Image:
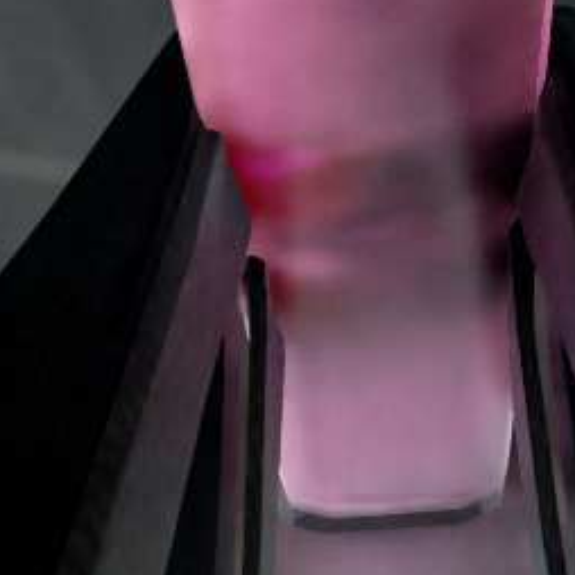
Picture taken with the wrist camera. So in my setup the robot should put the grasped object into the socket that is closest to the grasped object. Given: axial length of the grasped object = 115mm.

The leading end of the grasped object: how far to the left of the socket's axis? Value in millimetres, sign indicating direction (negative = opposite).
-0.6

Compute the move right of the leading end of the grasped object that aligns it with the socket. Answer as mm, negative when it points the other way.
-0.6

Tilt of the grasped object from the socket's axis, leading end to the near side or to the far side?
far side

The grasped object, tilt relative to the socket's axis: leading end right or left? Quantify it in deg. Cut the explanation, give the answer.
right, 0.9°

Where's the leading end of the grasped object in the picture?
(393, 450)

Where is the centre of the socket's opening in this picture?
(386, 455)

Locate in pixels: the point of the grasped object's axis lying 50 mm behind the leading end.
(374, 190)

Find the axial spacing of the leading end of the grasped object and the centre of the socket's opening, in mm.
1.1 mm

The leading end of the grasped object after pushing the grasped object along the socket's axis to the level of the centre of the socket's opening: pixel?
(393, 455)

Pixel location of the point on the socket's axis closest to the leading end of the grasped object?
(386, 450)
